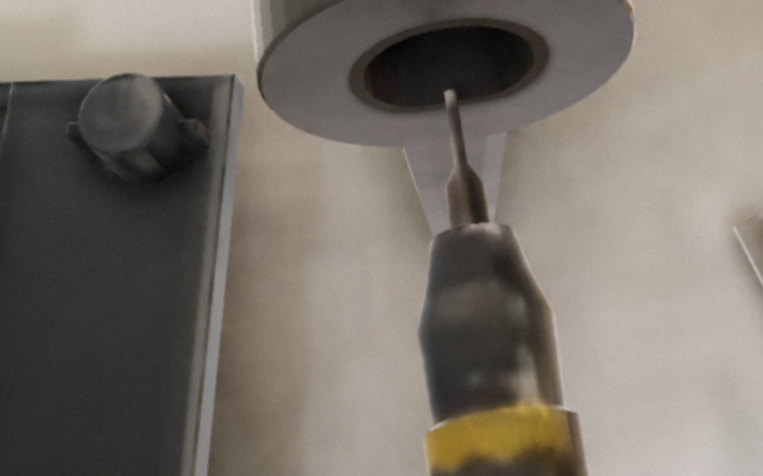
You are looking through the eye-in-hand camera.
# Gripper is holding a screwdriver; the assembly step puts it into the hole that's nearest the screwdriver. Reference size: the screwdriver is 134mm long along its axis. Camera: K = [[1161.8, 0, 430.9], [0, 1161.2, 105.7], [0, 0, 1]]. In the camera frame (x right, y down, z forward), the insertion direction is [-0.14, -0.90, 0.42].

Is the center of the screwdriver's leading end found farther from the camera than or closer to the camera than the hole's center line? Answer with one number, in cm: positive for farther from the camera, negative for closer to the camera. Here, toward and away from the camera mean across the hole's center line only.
+0.23
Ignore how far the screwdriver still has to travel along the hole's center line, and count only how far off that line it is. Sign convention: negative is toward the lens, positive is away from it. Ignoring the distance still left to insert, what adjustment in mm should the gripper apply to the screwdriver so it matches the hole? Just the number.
-2.3
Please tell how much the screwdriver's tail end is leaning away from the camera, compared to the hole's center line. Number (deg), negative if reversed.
0
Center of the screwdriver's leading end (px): (450, 91)
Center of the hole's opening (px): (449, 70)
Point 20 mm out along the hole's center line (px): (478, 246)
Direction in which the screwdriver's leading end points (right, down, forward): [-0.13, -0.90, 0.42]
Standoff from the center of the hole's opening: 0.15 cm
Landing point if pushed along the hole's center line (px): (448, 80)
